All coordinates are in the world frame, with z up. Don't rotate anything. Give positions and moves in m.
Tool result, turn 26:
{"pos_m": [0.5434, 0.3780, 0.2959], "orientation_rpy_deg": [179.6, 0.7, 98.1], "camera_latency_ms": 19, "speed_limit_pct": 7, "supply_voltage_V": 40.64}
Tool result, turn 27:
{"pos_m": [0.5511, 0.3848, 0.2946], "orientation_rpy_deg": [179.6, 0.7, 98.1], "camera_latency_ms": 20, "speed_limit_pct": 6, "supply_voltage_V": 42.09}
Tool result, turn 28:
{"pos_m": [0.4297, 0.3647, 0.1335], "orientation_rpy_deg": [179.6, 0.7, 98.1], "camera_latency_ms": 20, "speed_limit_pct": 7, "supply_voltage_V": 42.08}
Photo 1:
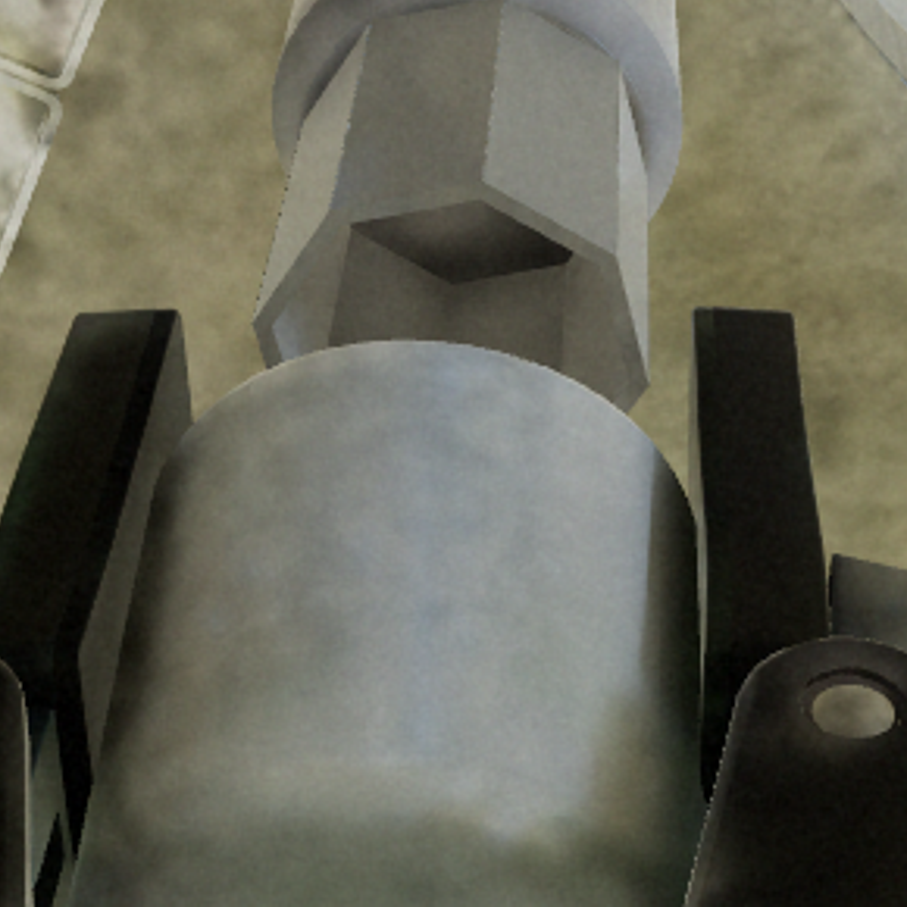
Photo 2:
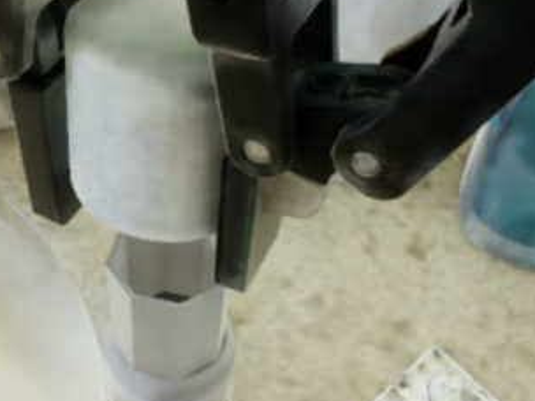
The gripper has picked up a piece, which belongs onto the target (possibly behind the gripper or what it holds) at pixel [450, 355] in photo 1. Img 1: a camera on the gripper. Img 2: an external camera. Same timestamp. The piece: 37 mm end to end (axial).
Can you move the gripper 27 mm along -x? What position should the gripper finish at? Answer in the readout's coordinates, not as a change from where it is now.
[0.4027, 0.3647, 0.1335]
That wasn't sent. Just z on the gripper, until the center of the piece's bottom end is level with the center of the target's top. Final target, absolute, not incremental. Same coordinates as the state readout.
[0.4297, 0.3647, 0.1052]
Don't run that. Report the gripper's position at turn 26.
[0.5434, 0.3780, 0.2959]
